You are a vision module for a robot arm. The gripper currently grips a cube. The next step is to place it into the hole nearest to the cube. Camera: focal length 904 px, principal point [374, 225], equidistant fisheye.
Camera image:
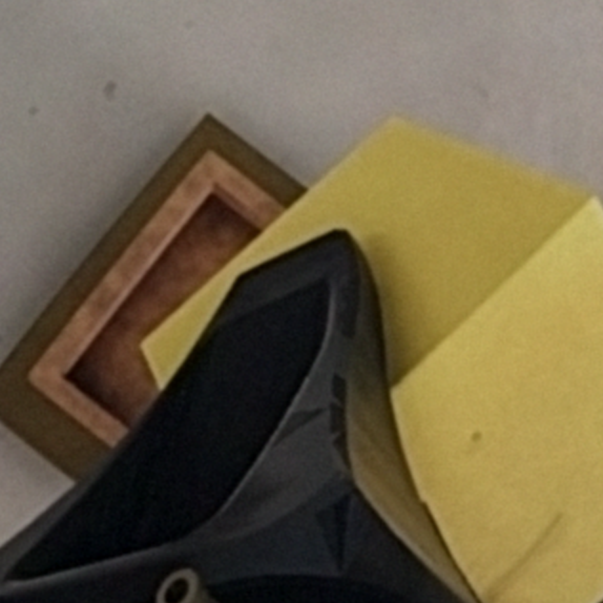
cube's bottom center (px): [363, 338]
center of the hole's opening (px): [236, 353]
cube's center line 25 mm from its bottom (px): [422, 395]
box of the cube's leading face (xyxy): [138, 114, 547, 527]
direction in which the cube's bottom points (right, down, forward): [-0.40, -0.27, 0.88]
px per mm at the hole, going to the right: 4.2
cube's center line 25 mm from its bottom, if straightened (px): [397, 322]
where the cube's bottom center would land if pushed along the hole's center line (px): [316, 360]

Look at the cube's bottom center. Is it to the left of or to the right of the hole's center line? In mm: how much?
19 mm right

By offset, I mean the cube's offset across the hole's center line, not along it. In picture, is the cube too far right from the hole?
Yes

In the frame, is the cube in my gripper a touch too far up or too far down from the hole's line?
down

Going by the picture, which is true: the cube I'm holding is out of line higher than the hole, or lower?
lower

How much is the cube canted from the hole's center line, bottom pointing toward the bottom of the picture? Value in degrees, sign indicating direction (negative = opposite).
-28

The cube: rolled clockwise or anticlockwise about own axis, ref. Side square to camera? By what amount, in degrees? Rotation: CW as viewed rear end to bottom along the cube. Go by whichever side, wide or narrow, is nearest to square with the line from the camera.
4° clockwise

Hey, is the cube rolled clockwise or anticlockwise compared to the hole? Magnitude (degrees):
8° clockwise

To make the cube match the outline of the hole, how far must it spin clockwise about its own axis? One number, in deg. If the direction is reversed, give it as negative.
-8

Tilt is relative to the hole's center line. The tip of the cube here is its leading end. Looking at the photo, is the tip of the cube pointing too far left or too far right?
It's pointing too far left.

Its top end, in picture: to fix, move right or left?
left
